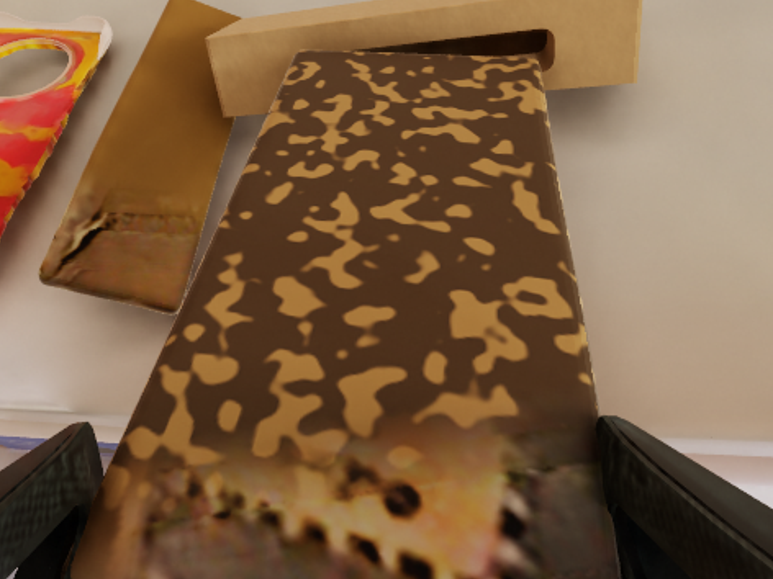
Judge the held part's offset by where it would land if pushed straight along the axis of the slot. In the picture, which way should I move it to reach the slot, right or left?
right
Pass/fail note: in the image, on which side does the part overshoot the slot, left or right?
Left
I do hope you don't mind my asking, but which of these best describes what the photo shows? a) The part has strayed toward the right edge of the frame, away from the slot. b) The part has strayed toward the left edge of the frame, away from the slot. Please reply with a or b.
b
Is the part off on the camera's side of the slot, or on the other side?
the other side
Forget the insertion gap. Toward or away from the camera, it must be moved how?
Toward the camera
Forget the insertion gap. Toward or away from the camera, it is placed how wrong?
Too far away from the camera
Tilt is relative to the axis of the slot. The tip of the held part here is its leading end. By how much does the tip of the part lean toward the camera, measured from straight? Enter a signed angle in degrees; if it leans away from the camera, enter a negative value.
14°
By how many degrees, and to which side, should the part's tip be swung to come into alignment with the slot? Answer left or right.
6 degrees, right
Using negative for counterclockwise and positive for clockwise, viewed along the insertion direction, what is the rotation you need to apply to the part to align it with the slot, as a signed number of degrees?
-9°
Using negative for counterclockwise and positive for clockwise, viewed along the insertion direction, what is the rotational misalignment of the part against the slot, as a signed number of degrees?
+9°
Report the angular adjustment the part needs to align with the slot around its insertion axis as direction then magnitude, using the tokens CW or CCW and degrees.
CCW 9
